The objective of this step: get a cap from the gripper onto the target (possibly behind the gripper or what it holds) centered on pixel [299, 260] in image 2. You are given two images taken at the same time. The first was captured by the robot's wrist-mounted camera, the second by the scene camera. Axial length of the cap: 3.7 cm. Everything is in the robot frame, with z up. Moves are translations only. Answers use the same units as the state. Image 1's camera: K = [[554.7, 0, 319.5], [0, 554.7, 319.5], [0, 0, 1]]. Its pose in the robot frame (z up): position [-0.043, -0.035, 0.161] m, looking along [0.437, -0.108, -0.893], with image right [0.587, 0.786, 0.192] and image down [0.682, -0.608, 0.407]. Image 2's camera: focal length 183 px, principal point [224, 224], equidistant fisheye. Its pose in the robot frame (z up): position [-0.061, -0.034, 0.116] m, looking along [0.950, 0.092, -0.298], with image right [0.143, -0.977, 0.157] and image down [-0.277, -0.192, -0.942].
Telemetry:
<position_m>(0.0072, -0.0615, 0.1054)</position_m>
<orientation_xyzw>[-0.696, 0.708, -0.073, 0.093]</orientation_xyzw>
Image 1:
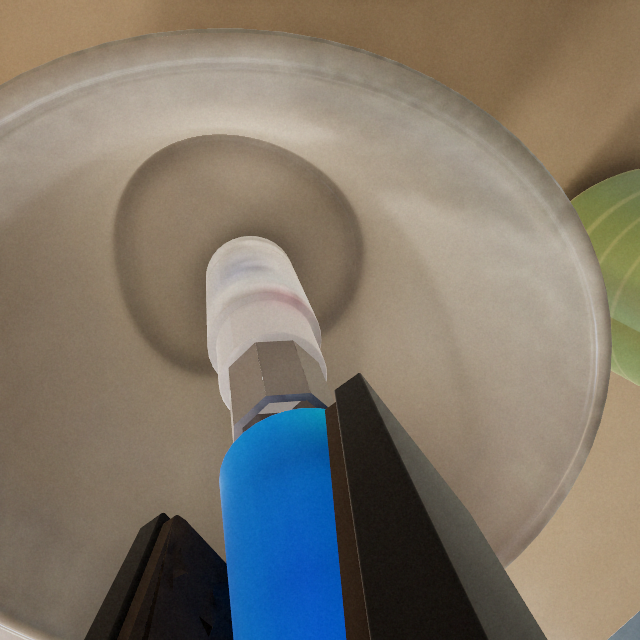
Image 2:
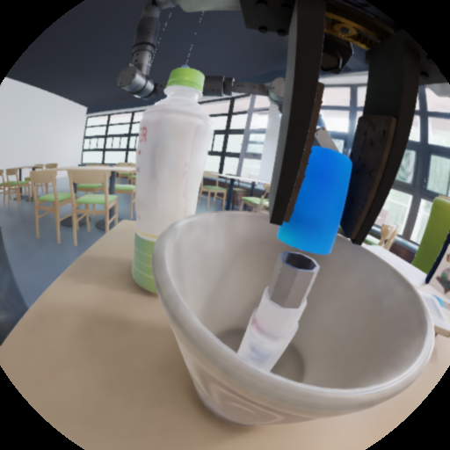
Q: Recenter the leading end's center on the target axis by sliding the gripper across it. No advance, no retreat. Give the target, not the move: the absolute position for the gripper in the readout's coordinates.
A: (0.0071, -0.0620, 0.1054)

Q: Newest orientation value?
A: [-0.696, 0.708, -0.073, 0.093]

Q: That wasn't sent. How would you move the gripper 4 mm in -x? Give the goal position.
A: (0.0032, -0.0615, 0.1054)
